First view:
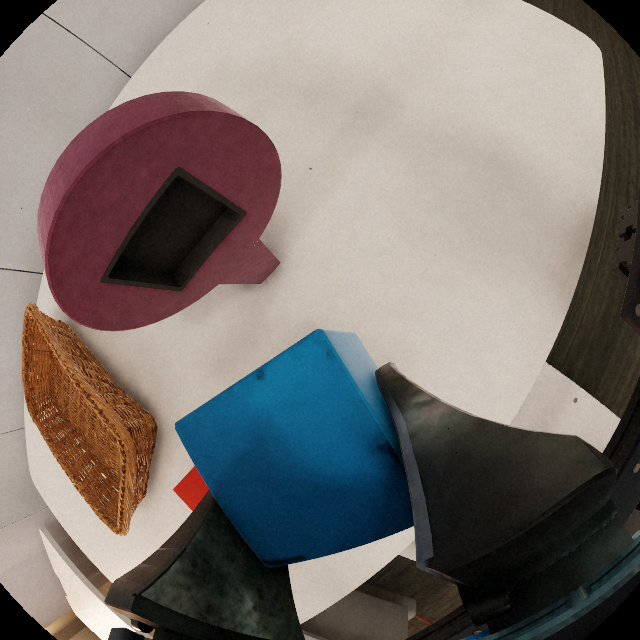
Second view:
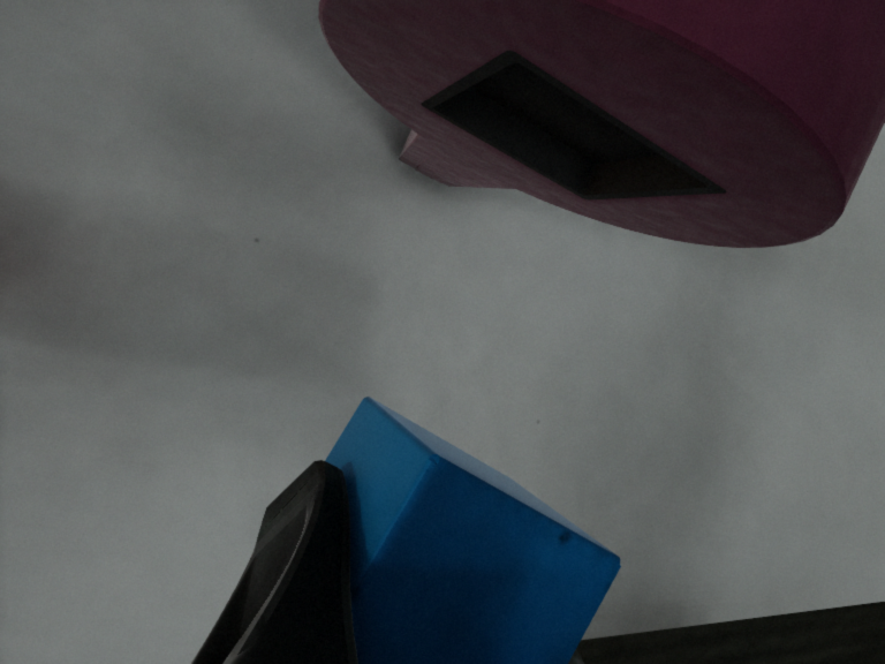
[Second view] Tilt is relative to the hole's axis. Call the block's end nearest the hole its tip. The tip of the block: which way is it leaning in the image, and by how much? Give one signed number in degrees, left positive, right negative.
-7°

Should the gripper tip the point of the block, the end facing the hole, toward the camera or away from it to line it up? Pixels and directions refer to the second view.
Toward the camera

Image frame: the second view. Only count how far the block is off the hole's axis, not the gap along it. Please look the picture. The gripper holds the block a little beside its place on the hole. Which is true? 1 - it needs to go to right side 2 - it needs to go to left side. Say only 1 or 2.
2

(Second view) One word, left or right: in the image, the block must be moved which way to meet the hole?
left

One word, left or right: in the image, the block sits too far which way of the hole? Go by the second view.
right

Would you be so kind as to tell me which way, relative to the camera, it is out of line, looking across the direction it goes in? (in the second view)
Toward the camera
